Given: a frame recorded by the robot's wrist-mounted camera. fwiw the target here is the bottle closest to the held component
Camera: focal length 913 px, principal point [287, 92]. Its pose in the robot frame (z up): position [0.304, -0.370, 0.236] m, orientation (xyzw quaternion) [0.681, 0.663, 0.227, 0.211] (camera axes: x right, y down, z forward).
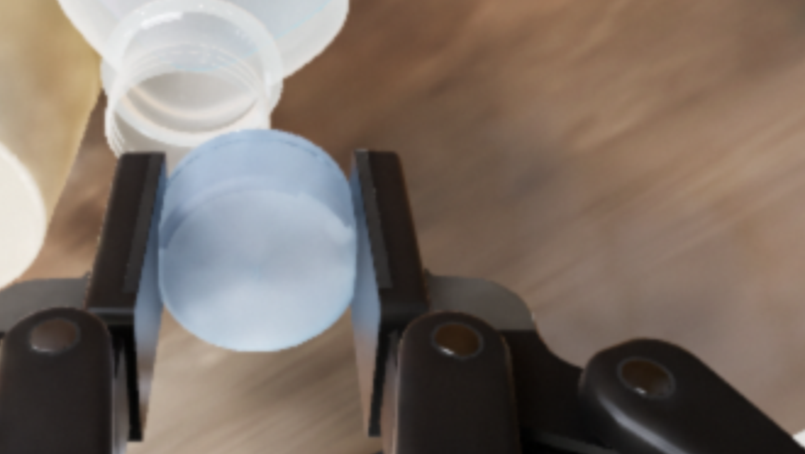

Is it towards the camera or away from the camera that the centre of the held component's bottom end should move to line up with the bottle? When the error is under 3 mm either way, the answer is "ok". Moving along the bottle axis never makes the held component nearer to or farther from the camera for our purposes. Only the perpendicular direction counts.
Towards
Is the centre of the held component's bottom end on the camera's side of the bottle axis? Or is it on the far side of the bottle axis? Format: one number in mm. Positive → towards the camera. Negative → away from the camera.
-7
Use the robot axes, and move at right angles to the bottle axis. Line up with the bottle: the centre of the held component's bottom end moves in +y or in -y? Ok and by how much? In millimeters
11 mm -y
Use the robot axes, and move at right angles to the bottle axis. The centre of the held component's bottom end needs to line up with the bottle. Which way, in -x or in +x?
-x
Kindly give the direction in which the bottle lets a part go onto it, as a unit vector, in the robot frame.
[0.00, 0.00, -1.00]
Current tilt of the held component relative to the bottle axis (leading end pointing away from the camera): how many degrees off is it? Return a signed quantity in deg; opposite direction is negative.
+12
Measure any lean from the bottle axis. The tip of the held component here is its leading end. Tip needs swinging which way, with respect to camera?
Toward the camera.
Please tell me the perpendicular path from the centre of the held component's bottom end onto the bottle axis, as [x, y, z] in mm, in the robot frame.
[-8.1, -11.1, 0.0]
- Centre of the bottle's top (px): [187, 132]
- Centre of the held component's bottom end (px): [257, 214]
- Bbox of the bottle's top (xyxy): [105, 64, 269, 193]
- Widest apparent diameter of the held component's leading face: 195 px
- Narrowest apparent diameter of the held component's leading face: 167 px
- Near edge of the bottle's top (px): [188, 64]
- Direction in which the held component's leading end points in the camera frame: [-0.04, -0.40, 0.92]
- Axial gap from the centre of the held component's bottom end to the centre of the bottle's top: 11 mm
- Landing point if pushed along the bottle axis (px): [256, 167]
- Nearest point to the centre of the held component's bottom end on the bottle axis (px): [183, 178]
